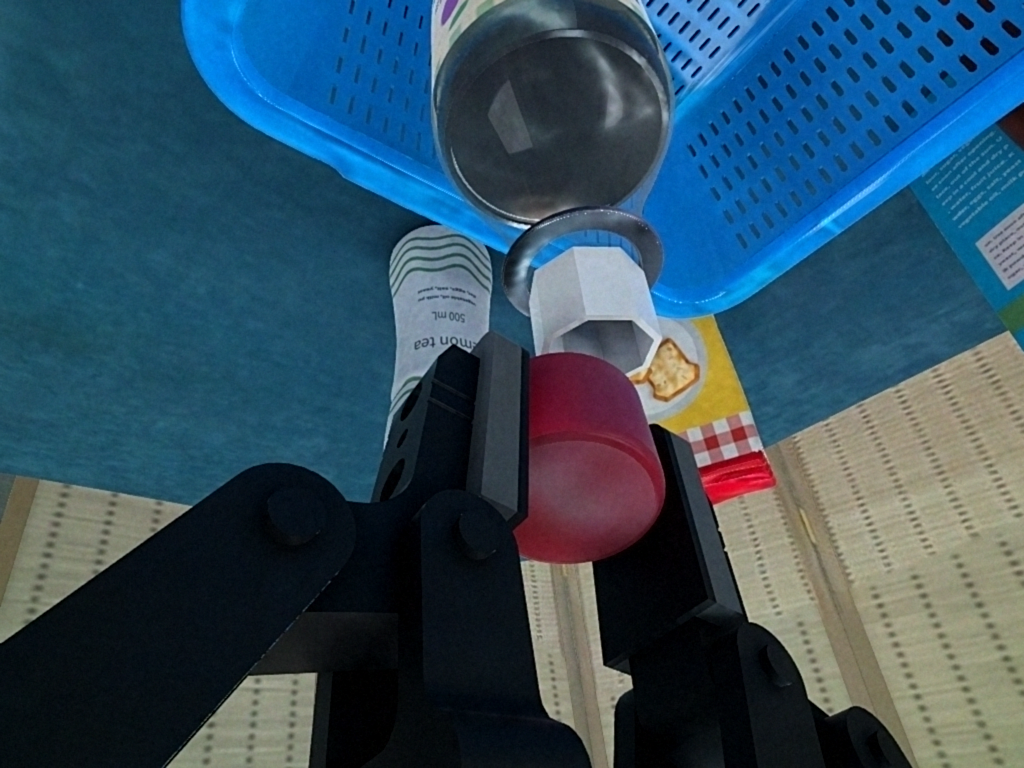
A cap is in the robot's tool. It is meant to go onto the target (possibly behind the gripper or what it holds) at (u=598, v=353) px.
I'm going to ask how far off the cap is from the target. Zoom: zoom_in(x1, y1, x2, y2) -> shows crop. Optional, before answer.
zoom_in(350, 220, 750, 620)
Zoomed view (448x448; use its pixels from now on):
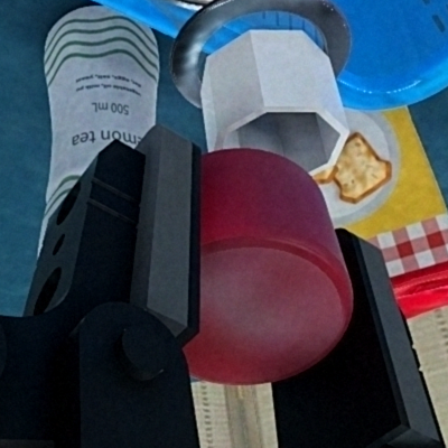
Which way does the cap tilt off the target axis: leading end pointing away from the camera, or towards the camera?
away
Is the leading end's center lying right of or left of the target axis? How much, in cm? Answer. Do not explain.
0.92 cm left
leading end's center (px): [235, 226]
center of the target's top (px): [278, 149]
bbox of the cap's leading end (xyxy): [144, 148, 327, 294]
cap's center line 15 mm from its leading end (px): [243, 290]
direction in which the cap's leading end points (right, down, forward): [-0.01, -0.56, 0.83]
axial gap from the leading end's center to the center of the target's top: 1.41 cm
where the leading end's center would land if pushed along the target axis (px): [225, 156]
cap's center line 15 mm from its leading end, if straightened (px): [248, 312]
